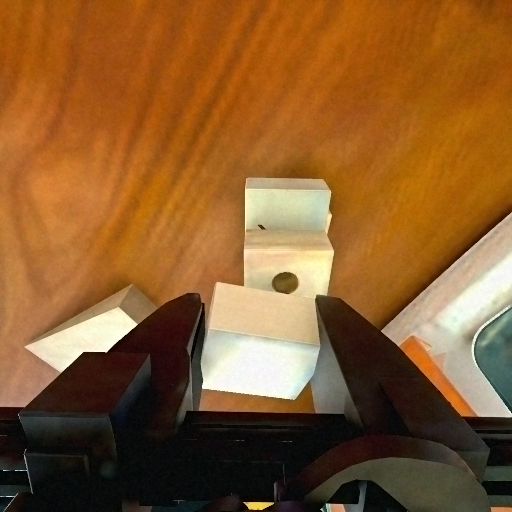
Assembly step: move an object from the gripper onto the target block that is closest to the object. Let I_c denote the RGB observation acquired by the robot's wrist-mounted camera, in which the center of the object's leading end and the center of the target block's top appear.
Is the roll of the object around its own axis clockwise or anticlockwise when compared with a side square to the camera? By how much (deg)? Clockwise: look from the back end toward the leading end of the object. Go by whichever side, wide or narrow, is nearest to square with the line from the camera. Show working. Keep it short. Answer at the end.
Across its leading end, its midline runs from (208, 314) to (306, 329)
Square to the camera, that would run from (208, 321) to (308, 322)
So it's rolled about 14° clockwise
=> 14° clockwise

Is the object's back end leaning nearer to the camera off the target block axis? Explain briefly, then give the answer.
If it were straight, the object would be seen about 43° from end-on
It's seen about 53° from end-on
Its back end leans 53 - 43 = 10° further from the camera, so its leading end points nearer to the camera
=> No

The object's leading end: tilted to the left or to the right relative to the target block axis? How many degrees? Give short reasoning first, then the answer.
Leading end at (258, 322)
10 mm back along its center line: (258, 351)
If it were straight, that would be at (258, 347)
The difference has a component of 0.8 px to the left
At about 3.59 px/mm, that's 0.8 / 3.59 = 0.2 mm
Its back end leans asin(0.2 / 10) = 1° that way, so its leading end points to the right
=> 1° right

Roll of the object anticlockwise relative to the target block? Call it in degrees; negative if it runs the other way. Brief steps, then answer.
Across its leading end, its midline runs from (208, 314) to (306, 329)
Matched to the target block, that would run from (208, 321) to (308, 323)
So it's rolled about 13° clockwise
=> -13

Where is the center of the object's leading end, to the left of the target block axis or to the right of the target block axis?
Left
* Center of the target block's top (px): (286, 285)
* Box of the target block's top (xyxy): [243, 249, 335, 316]
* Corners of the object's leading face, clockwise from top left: (215, 280), (323, 299), (291, 354), (202, 341)
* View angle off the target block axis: 37°
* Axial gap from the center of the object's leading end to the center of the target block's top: 18.2 mm
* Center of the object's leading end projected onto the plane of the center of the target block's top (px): (258, 286)
